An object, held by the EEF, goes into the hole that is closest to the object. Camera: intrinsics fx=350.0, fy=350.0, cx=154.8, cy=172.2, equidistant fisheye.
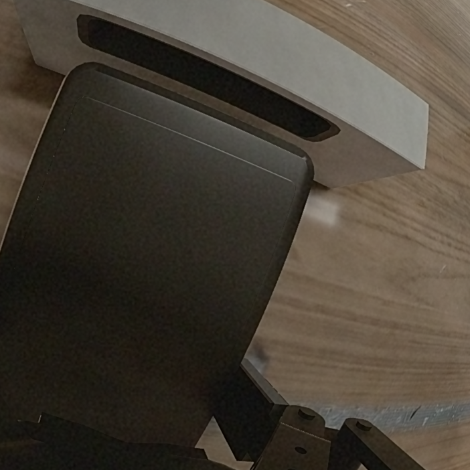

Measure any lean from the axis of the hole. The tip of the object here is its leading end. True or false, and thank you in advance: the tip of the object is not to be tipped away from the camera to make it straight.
False
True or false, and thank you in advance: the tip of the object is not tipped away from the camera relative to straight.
True
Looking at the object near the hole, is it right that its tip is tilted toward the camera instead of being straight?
Yes
